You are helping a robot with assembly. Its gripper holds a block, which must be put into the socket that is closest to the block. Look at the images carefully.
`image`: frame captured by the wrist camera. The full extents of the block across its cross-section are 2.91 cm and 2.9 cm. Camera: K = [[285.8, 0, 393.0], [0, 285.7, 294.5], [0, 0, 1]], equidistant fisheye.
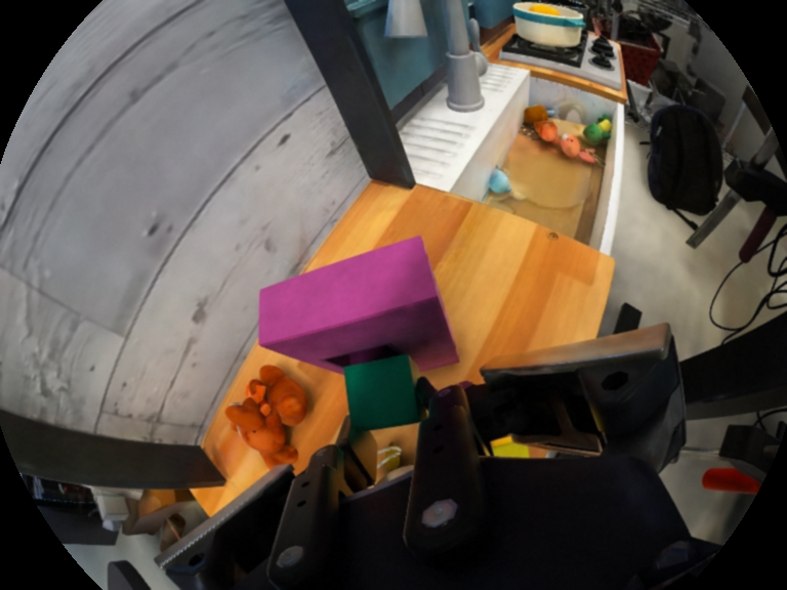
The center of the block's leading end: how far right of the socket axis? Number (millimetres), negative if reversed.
+7.3
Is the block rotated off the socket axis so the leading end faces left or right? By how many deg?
right, 1 degree
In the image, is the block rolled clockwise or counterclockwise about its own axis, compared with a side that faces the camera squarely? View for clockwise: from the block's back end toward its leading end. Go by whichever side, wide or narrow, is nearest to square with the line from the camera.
counterclockwise
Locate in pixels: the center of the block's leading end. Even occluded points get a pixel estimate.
[383, 366]
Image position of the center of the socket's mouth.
[366, 359]
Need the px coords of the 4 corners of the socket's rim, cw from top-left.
[323, 359], [387, 344], [404, 357], [350, 370]
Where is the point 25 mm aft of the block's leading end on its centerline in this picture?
[391, 418]
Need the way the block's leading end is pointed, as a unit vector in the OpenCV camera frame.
[-0.16, -0.88, 0.44]
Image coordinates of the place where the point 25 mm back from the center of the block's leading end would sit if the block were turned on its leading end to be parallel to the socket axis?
[392, 418]
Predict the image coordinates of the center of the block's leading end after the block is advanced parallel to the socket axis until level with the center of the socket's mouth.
[381, 356]
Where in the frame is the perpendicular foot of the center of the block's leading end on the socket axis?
[368, 368]
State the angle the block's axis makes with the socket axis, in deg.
1 degree
